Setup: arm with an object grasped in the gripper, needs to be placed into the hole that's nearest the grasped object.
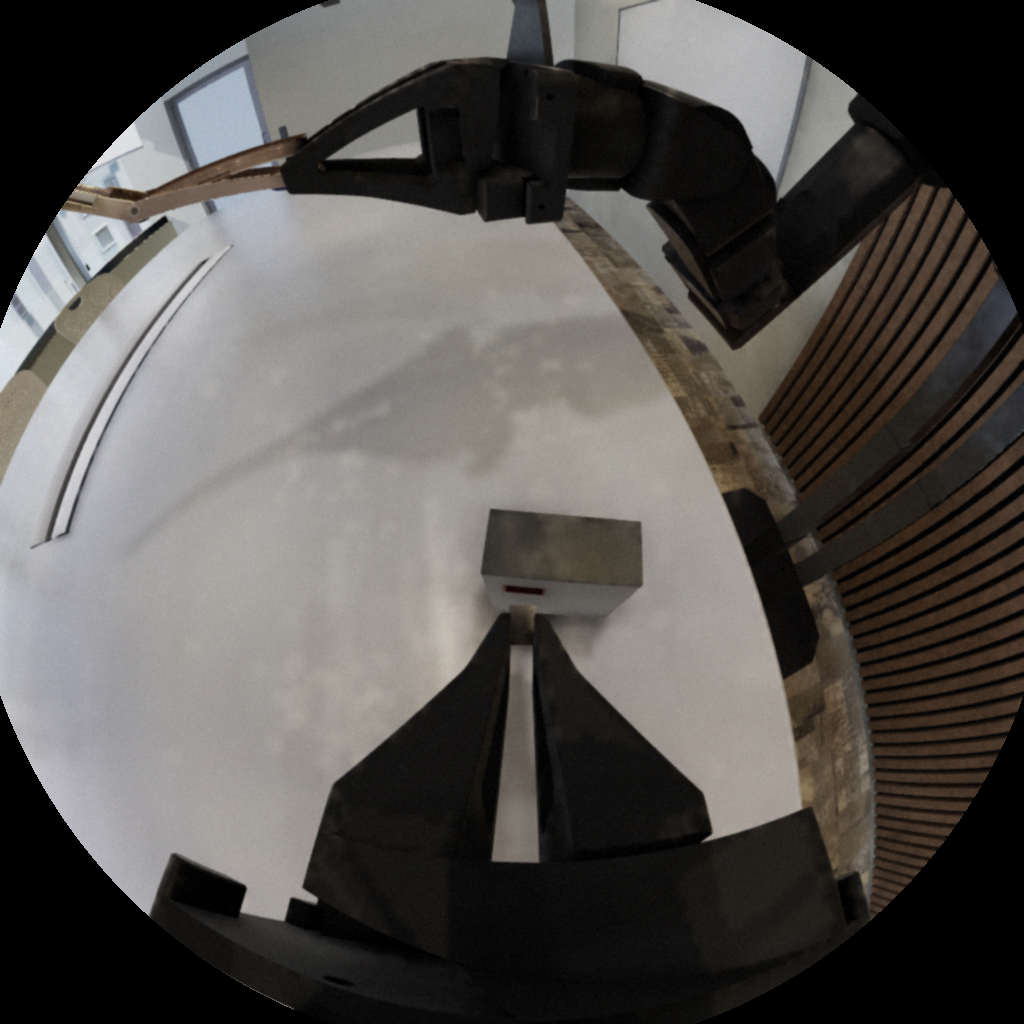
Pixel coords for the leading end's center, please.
(522, 604)
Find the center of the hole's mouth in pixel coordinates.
(524, 590)
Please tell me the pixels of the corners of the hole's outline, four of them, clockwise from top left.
(505, 585), (543, 588), (542, 594), (506, 591)
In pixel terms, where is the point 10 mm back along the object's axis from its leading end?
(522, 636)
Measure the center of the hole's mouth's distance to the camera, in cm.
12.1 cm
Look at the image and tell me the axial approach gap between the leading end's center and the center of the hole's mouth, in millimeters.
5 mm
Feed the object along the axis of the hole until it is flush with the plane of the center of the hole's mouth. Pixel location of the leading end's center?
(524, 588)
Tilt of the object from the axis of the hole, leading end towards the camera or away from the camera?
towards
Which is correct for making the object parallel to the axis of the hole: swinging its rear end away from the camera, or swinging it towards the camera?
towards
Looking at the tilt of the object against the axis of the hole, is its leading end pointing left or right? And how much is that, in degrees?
left, 5°
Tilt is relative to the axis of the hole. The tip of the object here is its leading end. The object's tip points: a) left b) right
a
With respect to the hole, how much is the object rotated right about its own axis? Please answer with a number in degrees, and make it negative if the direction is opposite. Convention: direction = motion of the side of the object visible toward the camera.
0
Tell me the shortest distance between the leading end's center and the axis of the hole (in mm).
3 mm
